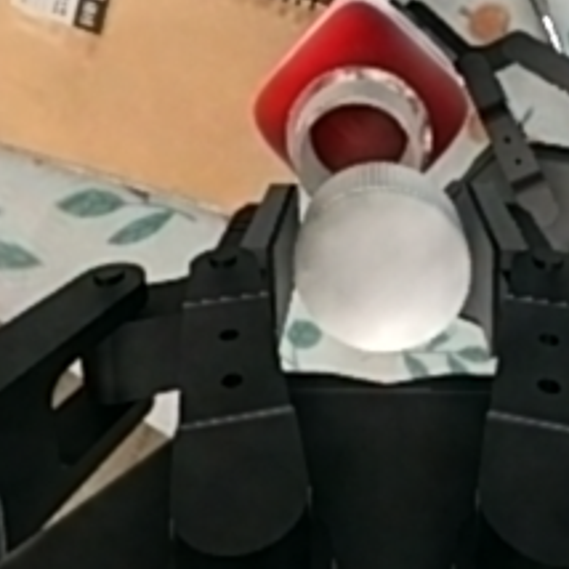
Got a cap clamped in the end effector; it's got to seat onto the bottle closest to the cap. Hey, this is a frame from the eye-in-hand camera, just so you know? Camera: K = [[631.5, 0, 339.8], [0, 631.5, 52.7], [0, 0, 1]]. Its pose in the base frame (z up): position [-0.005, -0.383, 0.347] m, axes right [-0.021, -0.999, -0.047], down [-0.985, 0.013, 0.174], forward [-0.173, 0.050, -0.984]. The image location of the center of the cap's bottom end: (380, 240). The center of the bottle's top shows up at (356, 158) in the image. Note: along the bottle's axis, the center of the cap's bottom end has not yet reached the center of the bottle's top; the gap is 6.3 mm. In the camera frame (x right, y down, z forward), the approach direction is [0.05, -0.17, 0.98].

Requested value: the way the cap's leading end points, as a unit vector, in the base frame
[-0.02, -0.01, -1.00]
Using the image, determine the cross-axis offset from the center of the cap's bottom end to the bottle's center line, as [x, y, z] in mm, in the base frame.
[19.3, 5.8, 0.0]
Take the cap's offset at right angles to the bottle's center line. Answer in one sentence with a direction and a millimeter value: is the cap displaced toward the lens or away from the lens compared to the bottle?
It is displaced 19.2 mm away from the lens.
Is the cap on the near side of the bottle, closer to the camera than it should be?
No
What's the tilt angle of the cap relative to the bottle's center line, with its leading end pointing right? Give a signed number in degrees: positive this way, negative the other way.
0.4
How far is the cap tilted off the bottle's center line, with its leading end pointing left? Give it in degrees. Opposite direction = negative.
-0.4
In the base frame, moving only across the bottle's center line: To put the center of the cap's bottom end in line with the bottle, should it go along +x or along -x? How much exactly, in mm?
+x, 19.3 mm
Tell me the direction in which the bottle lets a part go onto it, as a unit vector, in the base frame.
[0.00, 0.00, -1.00]
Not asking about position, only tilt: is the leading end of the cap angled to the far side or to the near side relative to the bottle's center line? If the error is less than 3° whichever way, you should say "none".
none
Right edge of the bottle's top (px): (422, 159)
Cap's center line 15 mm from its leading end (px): (381, 269)
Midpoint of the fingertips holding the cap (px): (380, 229)
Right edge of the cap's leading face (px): (462, 242)
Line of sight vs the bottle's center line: 19.5°
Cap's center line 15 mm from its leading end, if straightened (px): (381, 270)
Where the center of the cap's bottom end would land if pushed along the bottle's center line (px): (380, 229)
